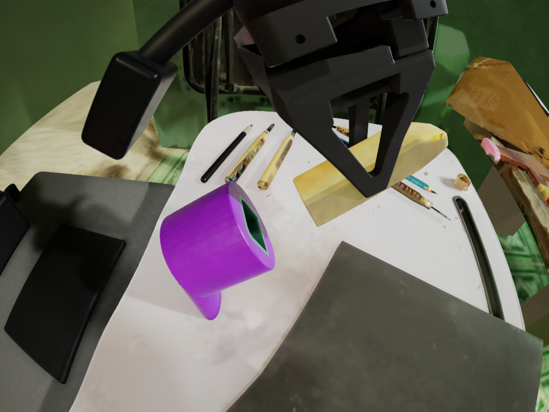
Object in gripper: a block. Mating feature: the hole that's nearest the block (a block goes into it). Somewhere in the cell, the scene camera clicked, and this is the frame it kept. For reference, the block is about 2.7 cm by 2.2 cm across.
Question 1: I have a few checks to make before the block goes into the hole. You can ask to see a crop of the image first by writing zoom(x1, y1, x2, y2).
zoom(190, 10, 490, 310)
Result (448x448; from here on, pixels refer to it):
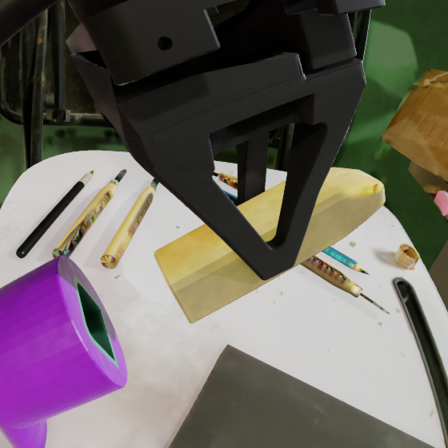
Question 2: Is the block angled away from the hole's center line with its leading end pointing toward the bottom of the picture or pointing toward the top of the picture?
down
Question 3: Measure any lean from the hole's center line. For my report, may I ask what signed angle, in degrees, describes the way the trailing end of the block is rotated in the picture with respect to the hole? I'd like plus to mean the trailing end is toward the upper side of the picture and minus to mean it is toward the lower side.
+2°
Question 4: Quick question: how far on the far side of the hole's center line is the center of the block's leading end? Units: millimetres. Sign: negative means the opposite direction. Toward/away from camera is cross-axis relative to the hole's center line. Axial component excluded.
+5
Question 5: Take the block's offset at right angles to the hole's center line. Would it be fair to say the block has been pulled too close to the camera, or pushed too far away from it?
pushed
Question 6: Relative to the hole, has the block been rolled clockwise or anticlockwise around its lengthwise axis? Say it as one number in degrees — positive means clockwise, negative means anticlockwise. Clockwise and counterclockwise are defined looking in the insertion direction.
+13
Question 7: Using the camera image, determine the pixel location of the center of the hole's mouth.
(95, 319)
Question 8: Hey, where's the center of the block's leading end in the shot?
(169, 285)
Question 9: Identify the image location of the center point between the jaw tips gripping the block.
(260, 252)
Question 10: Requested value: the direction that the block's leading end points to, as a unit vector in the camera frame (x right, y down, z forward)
[-0.87, 0.47, 0.15]
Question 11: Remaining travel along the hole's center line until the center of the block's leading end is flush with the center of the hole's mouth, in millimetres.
32 mm
